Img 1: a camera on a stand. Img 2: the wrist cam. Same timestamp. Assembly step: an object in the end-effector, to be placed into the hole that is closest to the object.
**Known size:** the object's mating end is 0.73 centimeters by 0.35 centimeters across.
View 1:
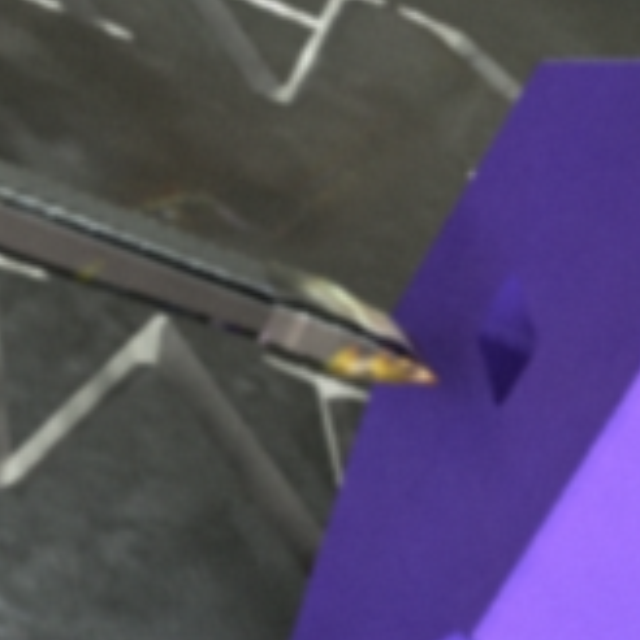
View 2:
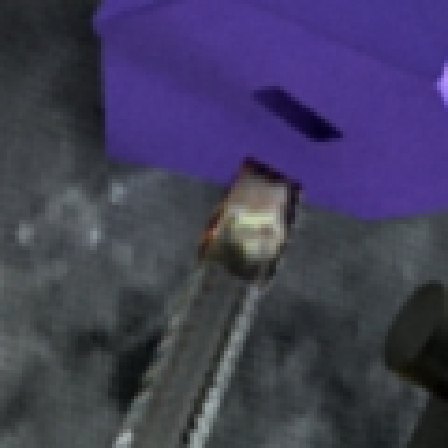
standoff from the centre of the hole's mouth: 5 mm
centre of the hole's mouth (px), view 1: (506, 338)
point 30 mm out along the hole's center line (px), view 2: (167, 405)
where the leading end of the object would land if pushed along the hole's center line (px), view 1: (491, 386)
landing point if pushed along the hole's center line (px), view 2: (294, 128)
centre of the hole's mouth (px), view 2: (296, 114)
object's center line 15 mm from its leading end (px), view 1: (198, 279)
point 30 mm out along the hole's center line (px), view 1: (50, 163)
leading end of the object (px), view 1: (424, 361)

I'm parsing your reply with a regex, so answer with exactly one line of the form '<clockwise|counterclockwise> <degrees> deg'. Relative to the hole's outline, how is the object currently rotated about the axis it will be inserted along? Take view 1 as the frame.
counterclockwise 10.1 deg

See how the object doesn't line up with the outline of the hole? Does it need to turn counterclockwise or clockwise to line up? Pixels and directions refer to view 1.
clockwise
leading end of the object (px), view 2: (275, 171)
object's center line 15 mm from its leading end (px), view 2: (214, 315)

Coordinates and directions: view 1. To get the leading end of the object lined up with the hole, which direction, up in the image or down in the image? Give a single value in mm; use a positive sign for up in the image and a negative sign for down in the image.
3
